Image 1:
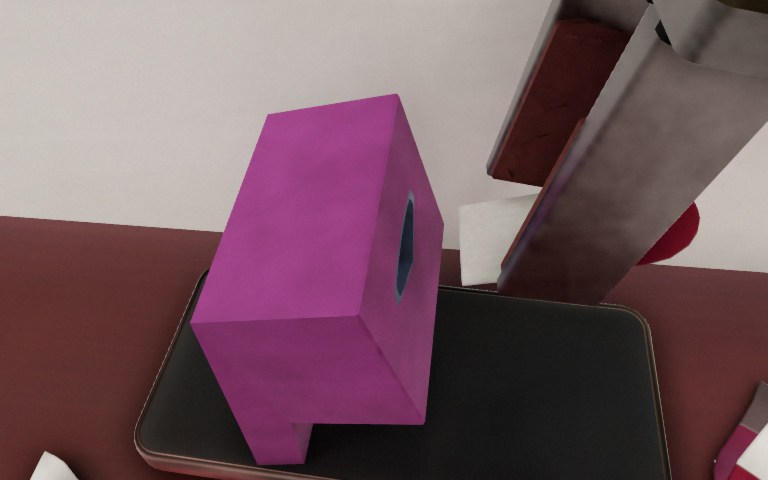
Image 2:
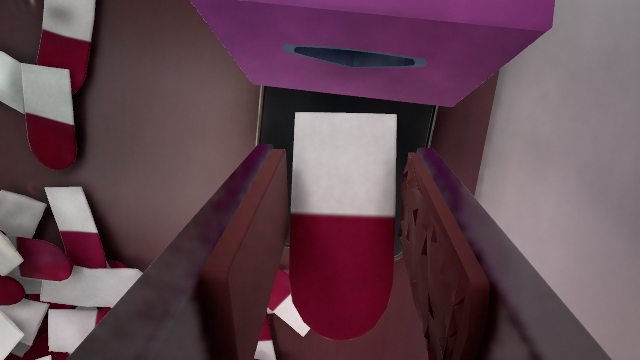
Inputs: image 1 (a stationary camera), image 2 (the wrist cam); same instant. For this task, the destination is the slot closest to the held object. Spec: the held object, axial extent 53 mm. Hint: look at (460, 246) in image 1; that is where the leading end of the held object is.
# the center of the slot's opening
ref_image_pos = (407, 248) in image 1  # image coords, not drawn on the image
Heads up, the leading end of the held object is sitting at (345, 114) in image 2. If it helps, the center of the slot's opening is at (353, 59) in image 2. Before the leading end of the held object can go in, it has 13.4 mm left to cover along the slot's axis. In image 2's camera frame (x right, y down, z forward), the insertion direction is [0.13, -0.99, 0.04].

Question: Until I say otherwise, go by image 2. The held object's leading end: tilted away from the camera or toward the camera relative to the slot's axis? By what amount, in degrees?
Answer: toward, 2°

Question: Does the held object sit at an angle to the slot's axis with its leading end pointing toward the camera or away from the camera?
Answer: toward
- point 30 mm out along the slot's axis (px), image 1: (530, 239)
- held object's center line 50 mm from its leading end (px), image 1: (682, 216)
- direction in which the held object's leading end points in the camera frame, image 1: [-0.96, 0.14, 0.23]
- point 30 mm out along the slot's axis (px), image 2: (337, 182)
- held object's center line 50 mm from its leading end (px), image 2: (339, 324)
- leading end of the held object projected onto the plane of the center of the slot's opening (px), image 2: (352, 59)
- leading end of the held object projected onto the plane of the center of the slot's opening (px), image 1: (407, 250)
